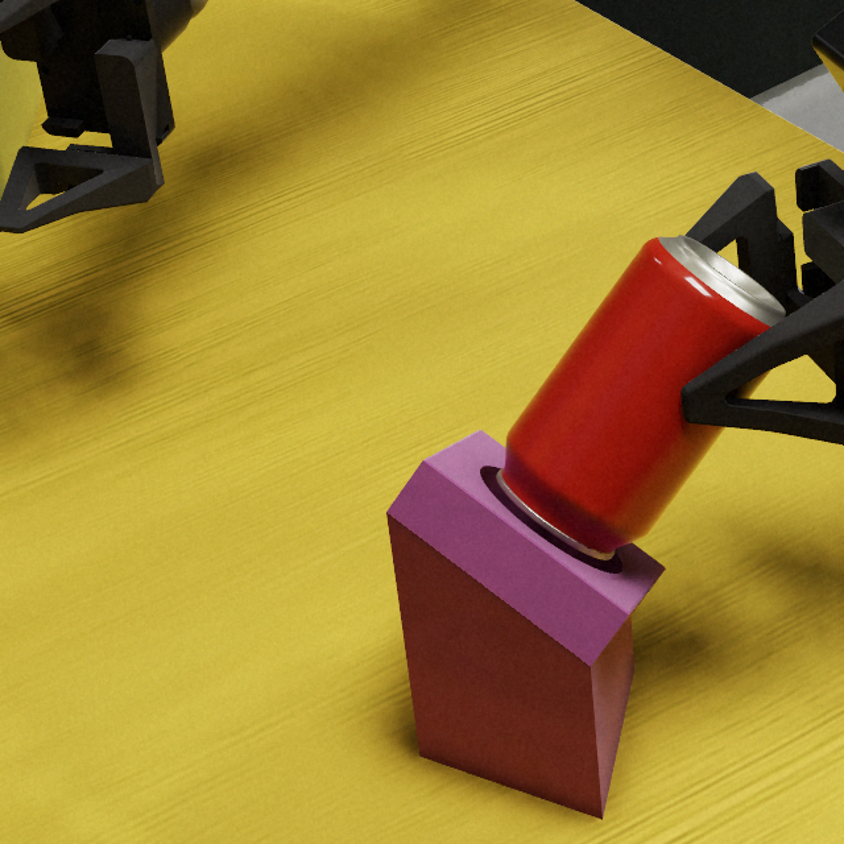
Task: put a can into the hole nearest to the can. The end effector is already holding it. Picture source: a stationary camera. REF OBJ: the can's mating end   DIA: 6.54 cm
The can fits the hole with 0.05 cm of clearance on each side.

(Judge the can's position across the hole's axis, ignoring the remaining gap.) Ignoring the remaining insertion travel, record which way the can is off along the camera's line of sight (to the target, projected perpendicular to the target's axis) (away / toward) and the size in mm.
Toward, 6.4 mm
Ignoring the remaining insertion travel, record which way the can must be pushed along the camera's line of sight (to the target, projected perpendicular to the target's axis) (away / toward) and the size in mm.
Away, 6.4 mm
